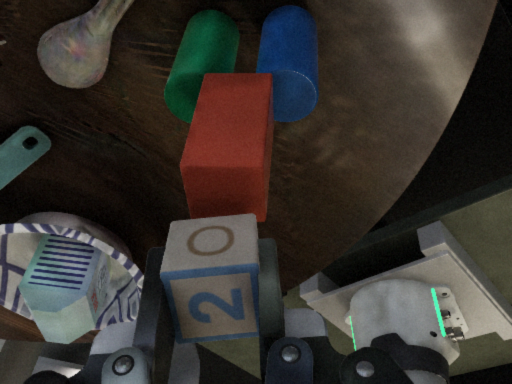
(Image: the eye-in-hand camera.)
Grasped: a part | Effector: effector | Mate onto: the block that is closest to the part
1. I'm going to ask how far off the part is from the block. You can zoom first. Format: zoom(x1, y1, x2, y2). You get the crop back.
zoom(130, 130, 380, 380)
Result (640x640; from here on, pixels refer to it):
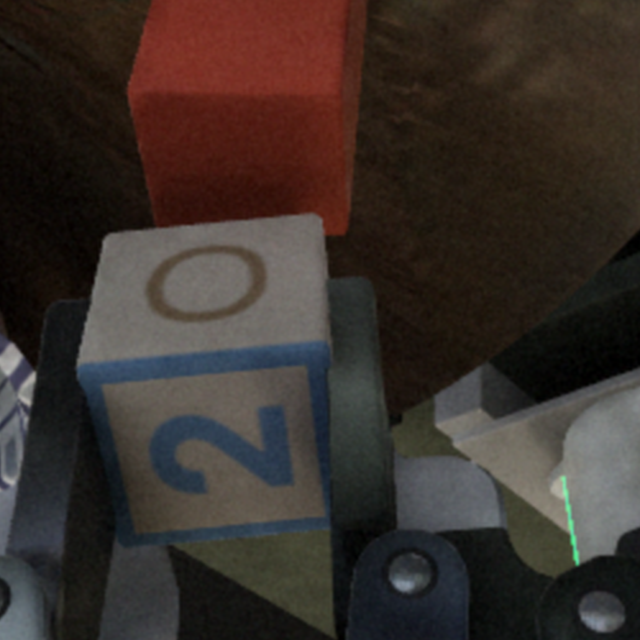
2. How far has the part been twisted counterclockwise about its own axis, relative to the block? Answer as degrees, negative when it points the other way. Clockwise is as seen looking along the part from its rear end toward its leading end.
3
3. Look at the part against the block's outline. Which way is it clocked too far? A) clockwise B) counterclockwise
B
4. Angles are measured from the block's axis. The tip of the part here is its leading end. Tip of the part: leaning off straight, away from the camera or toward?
Away
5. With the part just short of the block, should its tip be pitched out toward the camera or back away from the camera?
Out toward the camera
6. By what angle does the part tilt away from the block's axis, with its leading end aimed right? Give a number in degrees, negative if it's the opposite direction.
-4
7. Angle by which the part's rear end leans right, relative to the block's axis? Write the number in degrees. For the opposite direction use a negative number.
4
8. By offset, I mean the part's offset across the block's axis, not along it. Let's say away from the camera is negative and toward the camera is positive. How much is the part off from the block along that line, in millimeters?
-15.9 mm
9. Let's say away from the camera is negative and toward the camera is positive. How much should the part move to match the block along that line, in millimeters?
+15.9 mm
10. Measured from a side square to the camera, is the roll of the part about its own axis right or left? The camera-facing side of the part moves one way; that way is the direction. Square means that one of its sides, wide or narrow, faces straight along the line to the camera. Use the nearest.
left
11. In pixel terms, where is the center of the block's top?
[241, 168]
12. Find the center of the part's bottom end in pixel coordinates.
[226, 308]
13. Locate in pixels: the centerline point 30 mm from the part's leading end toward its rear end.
[218, 450]
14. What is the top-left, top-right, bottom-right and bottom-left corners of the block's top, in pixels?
[123, 90], [341, 94], [348, 239], [154, 234]
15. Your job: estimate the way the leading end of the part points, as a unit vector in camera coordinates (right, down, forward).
[-0.04, -0.48, 0.88]
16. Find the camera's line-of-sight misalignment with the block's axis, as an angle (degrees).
47°
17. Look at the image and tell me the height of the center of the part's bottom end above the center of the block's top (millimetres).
13.0 mm
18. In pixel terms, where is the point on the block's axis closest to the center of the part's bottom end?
[230, 237]
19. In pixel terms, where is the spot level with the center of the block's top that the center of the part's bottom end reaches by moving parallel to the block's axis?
[237, 240]
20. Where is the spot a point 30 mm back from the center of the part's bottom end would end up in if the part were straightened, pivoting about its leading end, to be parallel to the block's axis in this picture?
[195, 495]
